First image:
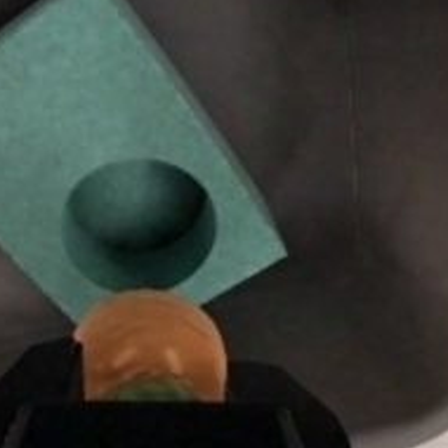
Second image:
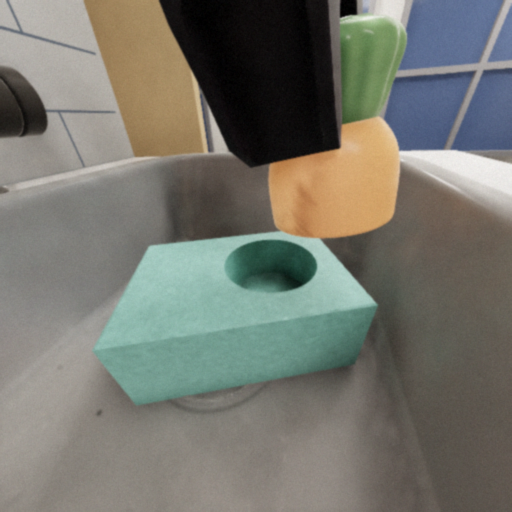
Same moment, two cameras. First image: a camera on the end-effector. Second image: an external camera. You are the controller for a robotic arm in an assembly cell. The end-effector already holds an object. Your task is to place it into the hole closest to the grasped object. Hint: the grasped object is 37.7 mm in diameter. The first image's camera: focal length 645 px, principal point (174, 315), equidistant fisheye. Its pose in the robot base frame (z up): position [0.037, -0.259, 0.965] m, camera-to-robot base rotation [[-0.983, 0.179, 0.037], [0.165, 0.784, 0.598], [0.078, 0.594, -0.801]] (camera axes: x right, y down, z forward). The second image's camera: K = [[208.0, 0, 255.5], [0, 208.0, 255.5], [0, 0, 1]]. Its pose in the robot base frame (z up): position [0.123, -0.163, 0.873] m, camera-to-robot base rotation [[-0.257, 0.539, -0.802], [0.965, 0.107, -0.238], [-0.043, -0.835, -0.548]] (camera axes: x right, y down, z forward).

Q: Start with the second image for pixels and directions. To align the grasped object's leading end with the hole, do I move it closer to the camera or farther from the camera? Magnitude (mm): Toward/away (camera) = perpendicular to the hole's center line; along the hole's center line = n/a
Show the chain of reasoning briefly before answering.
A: The second image: leading end at (328, 214), hole at (269, 261)
The first image: leading end at (146, 356), hole at (138, 230)
Let g be the gap along the axis, d the offset away from the second image's camera, and s the offset to the right in the second image
s ≈ 21.1 mm
In the second image it looks 16.0 mm out along the axis: 0.82 g + 0.57 d - 0.08 s = 16.0
In the first image it looks -0.2 mm across the axis (right is positive): 0.98 d + 0.21 s = -0.2
Solving: g = 24.9 mm, d = -4.7 mm
Answer: Farther, 4.7 mm
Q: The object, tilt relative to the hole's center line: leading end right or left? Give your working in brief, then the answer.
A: Leading end at (328, 214)
10 mm back along its center line: (327, 185)
If it were straight, that would be at (333, 185)
The difference has a component of 5.1 px left
At about 3.27 px/mm, that's 5.1 / 3.27 = 1.6 mm
Its rear end leans asin(1.6 / 10) = 9° that way, so its leading end points right
Answer: Right
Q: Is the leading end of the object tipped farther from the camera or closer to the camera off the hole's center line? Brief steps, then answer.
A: Leading end at (328, 214)
10 mm back along its center line: (327, 185)
If it were straight, that would be at (333, 185)
The difference has a component of 0.3 px farther from the camera
At about 0.9 px/mm, that's 0.3 / 0.9 = 0.3 mm
Its rear end leans asin(0.3 / 10) = 2° that way, so its leading end points closer to the camera
Answer: Closer
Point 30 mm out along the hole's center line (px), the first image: (143, 296)
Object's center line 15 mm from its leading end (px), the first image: (148, 390)
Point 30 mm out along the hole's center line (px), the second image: (269, 194)
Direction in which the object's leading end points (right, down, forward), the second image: [0.19, 0.85, 0.48]
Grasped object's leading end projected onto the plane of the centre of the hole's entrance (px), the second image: (319, 271)
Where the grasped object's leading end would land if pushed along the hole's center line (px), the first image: (142, 298)
